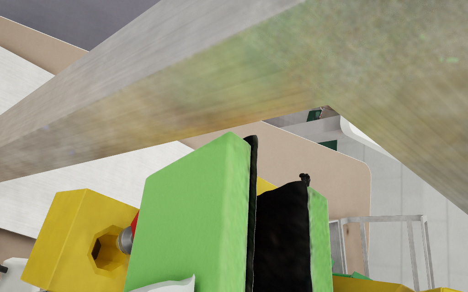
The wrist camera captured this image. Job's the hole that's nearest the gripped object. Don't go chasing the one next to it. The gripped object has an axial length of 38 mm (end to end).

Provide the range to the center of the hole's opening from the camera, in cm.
11.2 cm
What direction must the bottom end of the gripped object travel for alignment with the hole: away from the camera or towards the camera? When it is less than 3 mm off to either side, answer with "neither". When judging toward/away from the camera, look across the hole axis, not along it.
neither
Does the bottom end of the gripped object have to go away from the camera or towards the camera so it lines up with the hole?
towards
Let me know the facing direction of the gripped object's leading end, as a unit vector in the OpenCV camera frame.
[-0.70, 0.27, 0.66]
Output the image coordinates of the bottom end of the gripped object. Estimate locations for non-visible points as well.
(122, 242)
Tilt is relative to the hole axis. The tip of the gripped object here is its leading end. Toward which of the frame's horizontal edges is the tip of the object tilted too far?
Toward the bottom edge
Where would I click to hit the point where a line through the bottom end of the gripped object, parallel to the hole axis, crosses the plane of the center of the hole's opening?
(120, 242)
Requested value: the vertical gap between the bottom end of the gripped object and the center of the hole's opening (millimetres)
0.8 mm
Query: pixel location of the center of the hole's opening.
(113, 251)
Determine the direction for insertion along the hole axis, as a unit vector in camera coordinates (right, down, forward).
[-0.65, 0.12, 0.75]
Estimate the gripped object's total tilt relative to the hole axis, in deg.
10.1 degrees
